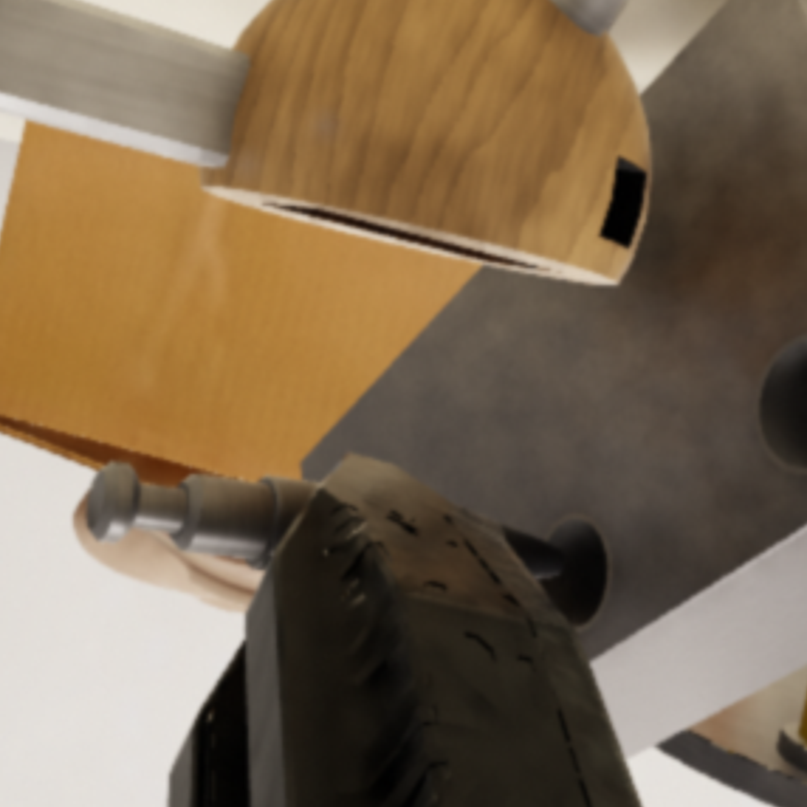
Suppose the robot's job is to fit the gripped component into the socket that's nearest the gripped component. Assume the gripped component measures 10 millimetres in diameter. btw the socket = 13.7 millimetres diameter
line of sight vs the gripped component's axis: 54°
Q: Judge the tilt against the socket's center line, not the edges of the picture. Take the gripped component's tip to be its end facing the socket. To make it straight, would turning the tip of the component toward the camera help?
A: No
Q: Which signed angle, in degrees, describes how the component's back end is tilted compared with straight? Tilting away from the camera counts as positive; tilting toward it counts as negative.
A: +2°
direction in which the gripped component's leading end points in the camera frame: [0.84, 0.21, 0.50]
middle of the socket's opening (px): x=572, y=572
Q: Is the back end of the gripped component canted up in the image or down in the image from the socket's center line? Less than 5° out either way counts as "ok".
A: ok
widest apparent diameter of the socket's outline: 110 px
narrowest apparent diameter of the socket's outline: 67 px
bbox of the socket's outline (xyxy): [539, 518, 607, 628]
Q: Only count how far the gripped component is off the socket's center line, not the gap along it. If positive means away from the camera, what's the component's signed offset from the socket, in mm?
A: -3.3 mm
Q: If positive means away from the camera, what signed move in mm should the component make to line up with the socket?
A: +3.3 mm
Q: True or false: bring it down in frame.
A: True
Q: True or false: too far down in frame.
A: False
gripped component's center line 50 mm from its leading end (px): x=161, y=508
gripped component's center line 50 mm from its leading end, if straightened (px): x=165, y=521
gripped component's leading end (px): x=556, y=560
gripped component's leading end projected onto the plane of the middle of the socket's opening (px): x=589, y=564
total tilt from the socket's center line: 2°
